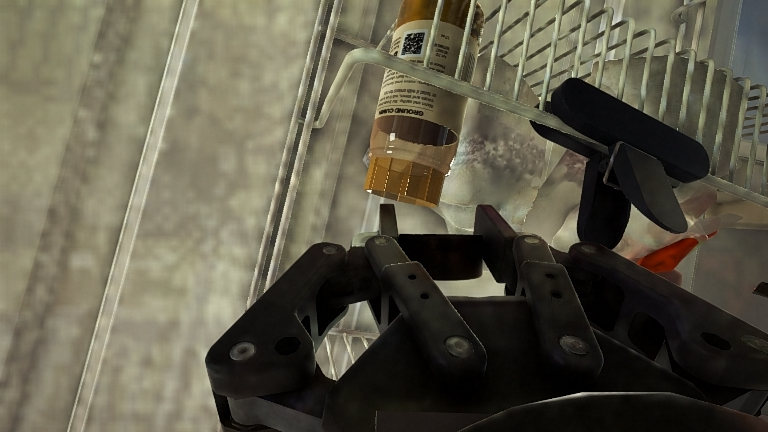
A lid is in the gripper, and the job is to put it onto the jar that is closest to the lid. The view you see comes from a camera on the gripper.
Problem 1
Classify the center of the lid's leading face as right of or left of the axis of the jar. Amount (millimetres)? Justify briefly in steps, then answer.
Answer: Leading end at (435,234), jar at (401,198)
Gap along the axis ≈ 13.7 mm
Pushed straight on, it lands at (441,207)
Its miss has a component of 41.6 px right
Scale that way ≈ 2.02 px/mm
Offset = 41.6 / 2.02 = 20.6 mm
Answer: Right, 20.6 mm
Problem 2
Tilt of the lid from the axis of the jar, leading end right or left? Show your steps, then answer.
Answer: Leading end at (435,234)
10 mm back along its center line: (435,254)
If it were straight, that would be at (431,254)
The difference has a component of 4.4 px right
At about 2.08 px/mm, that's 4.4 / 2.08 = 2.1 mm
Its tail end leans asin(2.1 / 10) = 12° that way, so its leading end points left
Answer: Left
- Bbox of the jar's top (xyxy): [364, 189, 438, 207]
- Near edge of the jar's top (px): (399,194)
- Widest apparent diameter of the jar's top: 76 px
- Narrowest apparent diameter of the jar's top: 8 px
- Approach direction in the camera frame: [0.22, -0.97, 0.04]
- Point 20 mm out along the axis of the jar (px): (392,237)
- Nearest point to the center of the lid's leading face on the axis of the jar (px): (395,225)
